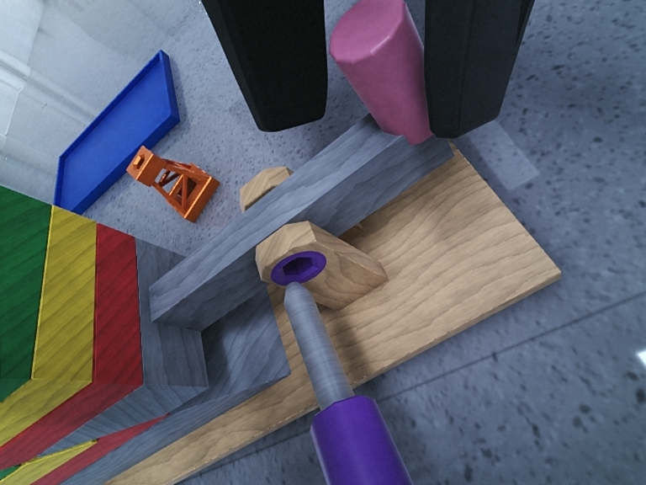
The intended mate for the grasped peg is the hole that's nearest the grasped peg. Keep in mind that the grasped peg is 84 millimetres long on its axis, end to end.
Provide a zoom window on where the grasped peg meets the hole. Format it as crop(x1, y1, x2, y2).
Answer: crop(190, 240, 380, 430)
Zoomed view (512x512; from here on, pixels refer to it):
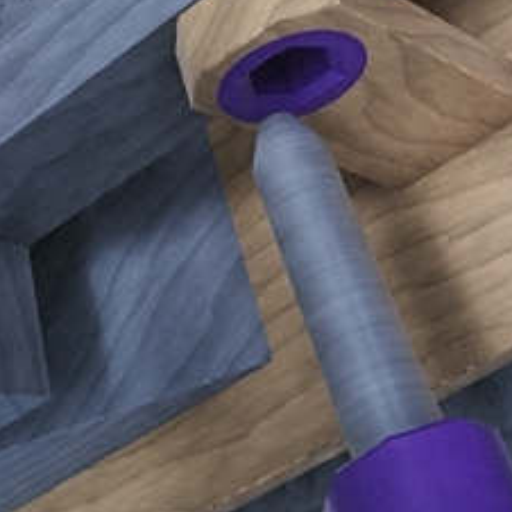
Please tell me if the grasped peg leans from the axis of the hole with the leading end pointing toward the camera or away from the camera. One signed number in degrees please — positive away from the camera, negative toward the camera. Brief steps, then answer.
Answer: If it were straight, the grasped peg would be seen about 61° from end-on
It's seen about 52° from end-on
Its back end leans 61 - 52 = 9° toward the camera, so its leading end points away from the camera
Answer: +9
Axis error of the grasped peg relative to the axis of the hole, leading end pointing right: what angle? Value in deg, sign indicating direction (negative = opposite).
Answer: -2
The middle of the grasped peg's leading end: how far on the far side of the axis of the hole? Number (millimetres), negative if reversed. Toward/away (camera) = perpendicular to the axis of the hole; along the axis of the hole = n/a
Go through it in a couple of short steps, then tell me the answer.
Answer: Leading end at [276, 124], hole at [293, 76]
Gap along the axis ≈ 6.0 mm
Pushed straight in, it lands at [260, 77]
Its miss has a component of 10.2 px toward the camera
Scale that way ≈ 4.82 px/mm
Offset = 10.2 / 4.82 = 2.1 mm
Answer: -2.1
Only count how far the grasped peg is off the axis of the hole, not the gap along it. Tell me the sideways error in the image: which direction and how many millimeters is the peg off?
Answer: Left, 3.4 mm
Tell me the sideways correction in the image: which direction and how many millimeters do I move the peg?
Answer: Right, 3.4 mm
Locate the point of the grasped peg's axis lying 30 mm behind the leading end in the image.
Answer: [379, 391]
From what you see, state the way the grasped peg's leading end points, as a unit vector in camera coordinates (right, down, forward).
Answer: [-0.34, -0.66, 0.67]
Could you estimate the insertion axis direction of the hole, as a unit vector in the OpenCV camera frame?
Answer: [-0.33, -0.77, 0.55]
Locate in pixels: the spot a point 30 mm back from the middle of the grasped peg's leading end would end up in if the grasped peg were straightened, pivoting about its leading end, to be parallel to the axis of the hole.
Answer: [373, 412]
